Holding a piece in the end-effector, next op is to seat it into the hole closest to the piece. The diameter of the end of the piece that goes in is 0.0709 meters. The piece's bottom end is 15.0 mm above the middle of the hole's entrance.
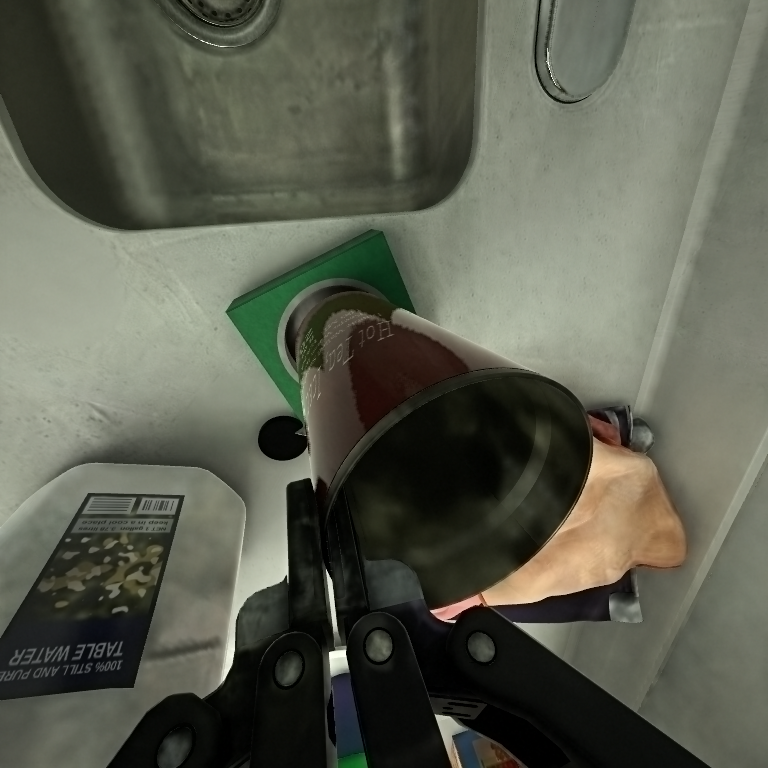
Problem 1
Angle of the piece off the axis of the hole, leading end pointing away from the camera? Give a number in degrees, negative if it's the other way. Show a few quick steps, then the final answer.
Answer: If it were straight, the piece would be seen about 21° from end-on
It's seen about 24° from end-on
Its back end leans 24 - 21 = 3° further from the camera, so its leading end points nearer to the camera
Answer: -3
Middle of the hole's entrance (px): [341, 341]
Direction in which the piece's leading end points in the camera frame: [-0.32, -0.42, 0.85]
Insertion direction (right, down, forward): [-0.22, -0.42, 0.88]
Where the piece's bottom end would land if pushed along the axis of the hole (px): [348, 339]
